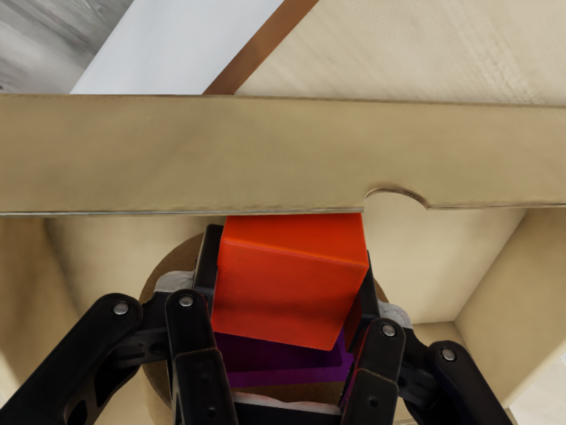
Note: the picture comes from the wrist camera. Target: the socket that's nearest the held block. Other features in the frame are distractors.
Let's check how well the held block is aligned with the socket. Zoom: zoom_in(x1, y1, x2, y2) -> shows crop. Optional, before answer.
zoom_in(130, 125, 430, 425)
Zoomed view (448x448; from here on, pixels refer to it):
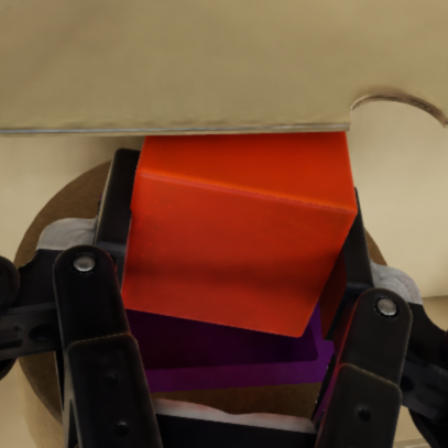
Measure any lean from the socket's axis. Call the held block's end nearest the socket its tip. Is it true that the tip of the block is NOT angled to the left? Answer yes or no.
no
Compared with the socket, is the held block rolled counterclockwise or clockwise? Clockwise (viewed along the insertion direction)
Clockwise
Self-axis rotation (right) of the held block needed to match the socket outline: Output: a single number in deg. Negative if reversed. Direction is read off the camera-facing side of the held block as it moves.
+12
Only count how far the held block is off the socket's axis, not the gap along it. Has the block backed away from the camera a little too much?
Yes
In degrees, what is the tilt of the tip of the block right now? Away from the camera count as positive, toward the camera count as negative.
-5°
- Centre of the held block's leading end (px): (216, 252)
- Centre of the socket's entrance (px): (211, 278)
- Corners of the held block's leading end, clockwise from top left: (144, 179), (296, 207), (301, 341), (113, 309)
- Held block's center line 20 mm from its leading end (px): (228, 205)
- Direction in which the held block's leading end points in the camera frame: [-0.19, 0.78, 0.60]
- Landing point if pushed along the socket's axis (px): (213, 263)
